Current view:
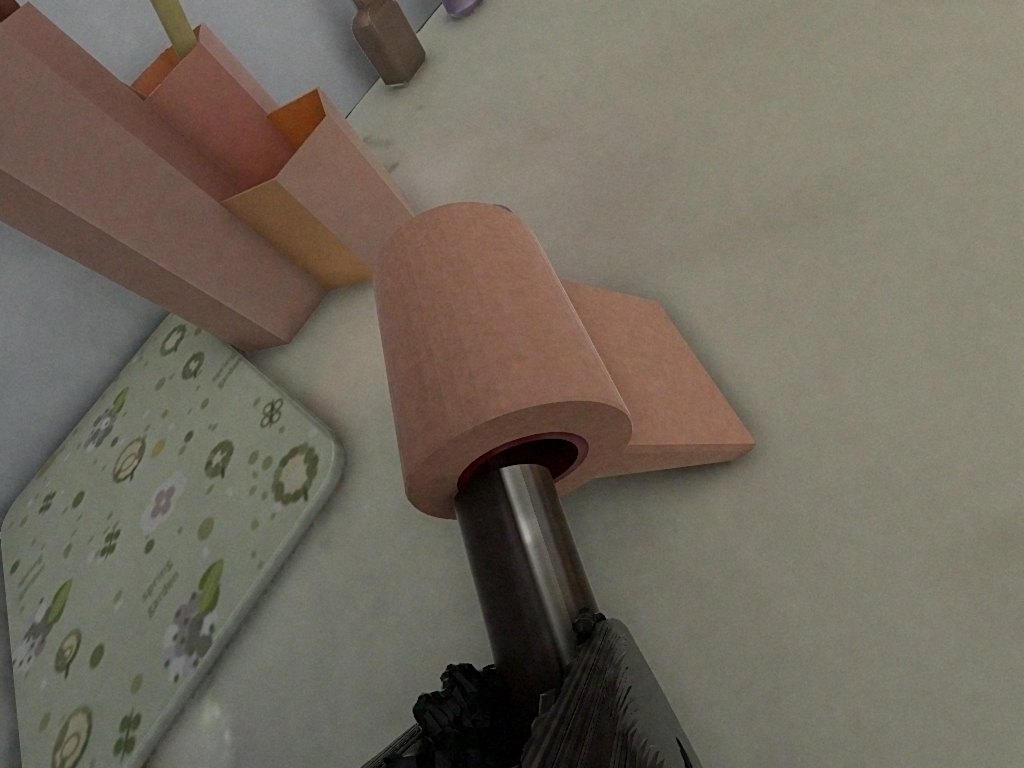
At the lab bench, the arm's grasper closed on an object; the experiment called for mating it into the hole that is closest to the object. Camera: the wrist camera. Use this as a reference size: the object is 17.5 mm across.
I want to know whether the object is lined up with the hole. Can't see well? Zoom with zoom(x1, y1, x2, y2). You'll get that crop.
zoom(350, 350, 760, 760)
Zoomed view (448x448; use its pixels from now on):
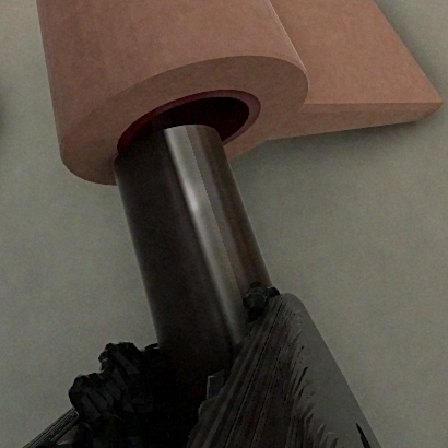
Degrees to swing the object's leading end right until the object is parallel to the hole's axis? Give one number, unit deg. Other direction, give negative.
1
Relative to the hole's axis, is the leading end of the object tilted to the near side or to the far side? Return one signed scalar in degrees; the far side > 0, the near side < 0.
0
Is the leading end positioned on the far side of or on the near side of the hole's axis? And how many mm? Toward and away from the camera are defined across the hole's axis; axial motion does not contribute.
4.8 mm to the far side
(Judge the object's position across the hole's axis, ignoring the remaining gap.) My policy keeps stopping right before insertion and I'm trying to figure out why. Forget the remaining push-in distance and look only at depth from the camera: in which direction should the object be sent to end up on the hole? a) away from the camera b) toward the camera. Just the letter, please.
b
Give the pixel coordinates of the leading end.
(167,153)
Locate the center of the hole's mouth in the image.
(190,130)
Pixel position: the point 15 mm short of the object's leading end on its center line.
(196,250)
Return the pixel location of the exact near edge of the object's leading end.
(158,131)
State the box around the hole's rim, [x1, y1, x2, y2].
[129, 97, 249, 160]
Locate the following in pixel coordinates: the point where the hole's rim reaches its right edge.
(249,111)
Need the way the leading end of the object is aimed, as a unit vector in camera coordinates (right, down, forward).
[-0.29, -0.77, 0.57]
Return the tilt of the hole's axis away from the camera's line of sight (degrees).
67
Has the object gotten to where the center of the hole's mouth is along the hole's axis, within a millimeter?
yes
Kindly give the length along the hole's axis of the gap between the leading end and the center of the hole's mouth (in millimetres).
0.3
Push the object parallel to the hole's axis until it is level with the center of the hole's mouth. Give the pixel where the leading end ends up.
(166,151)
